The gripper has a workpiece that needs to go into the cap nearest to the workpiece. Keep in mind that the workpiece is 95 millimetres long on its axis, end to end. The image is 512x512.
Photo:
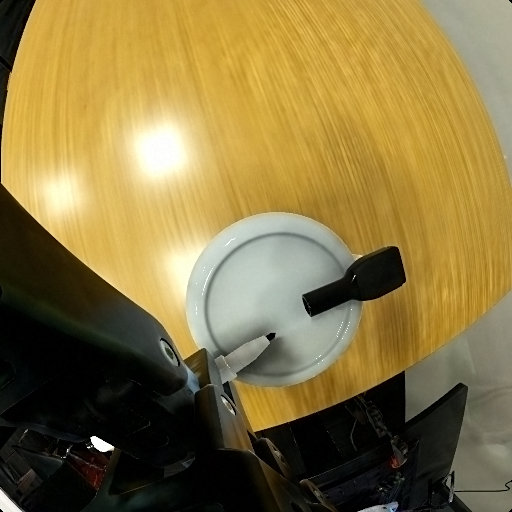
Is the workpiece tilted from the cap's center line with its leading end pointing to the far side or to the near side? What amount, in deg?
Far side, 5.6°

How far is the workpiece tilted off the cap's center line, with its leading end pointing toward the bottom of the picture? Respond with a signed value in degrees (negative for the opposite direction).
-15.5

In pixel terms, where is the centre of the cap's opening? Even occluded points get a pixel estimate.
[306, 306]

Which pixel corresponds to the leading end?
[275, 332]

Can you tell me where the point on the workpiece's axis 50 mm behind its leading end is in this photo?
[167, 404]

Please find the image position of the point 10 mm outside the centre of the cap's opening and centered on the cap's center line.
[282, 315]

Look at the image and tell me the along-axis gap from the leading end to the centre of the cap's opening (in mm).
15 mm

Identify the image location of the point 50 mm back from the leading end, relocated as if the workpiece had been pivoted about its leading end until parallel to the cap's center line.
[156, 371]

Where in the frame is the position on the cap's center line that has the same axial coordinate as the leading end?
[270, 320]

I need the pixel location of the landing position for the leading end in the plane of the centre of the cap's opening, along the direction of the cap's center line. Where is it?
[313, 317]
